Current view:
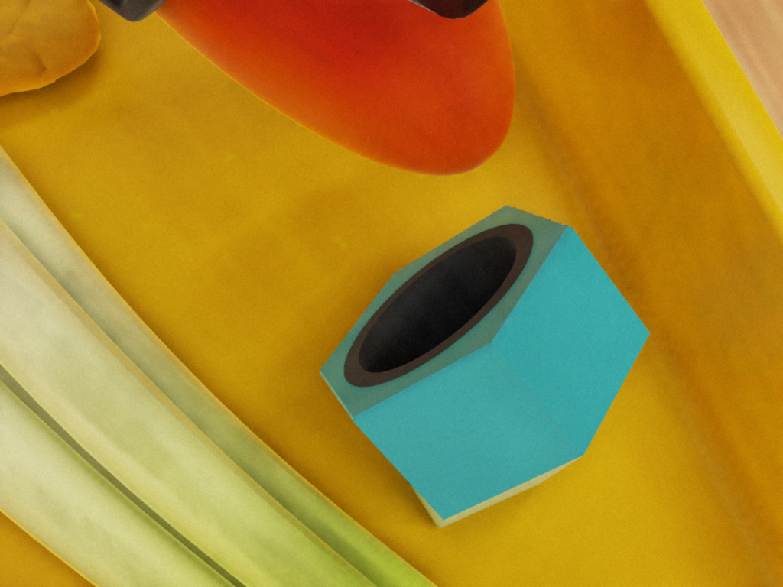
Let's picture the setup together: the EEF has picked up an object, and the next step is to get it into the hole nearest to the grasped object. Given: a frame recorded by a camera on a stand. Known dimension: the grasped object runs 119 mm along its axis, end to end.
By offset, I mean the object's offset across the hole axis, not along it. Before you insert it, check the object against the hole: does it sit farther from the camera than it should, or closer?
Farther
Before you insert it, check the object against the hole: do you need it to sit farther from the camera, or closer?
Closer
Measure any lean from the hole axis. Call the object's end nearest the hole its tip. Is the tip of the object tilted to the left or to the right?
The tip is tilted to the right.
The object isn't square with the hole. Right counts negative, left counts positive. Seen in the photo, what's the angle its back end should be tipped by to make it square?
-2°
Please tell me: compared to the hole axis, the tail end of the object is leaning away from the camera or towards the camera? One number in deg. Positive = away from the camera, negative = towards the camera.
2
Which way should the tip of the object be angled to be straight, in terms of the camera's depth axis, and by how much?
Away from the camera, 2°
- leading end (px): [487, 158]
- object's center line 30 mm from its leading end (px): [385, 33]
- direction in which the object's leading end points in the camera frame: [0.64, 0.71, 0.29]
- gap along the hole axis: 13.2 mm
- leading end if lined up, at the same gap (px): [392, 250]
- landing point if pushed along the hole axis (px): [526, 210]
